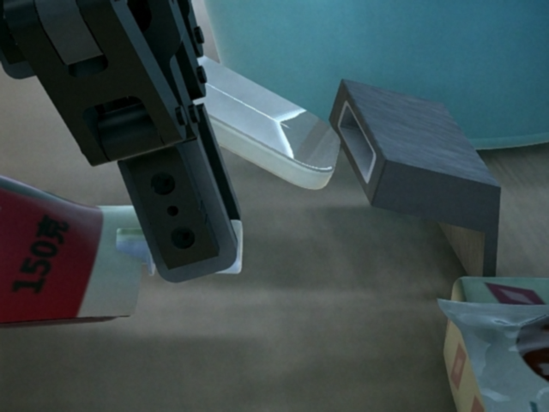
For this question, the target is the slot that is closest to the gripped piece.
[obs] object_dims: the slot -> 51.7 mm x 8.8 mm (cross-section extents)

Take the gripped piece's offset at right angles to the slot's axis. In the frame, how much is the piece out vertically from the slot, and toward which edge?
9 mm, toward the bottom edge
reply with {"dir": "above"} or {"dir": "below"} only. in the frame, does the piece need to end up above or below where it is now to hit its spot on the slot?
{"dir": "above"}
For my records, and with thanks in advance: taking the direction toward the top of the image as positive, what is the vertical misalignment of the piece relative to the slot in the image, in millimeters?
-9 mm
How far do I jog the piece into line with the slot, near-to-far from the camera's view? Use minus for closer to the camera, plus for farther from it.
+9 mm
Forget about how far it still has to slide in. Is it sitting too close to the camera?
Yes
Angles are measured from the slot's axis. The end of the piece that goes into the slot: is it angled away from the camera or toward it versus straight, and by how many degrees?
Toward the camera, 8.7°
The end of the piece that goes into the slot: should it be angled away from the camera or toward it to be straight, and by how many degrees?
Away from the camera, 8.7°
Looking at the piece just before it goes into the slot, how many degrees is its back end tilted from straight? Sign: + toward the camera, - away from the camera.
-8.7°
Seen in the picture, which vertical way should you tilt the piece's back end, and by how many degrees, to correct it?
Down, 14.6°
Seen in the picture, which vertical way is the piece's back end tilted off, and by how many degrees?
Up, 14.6°
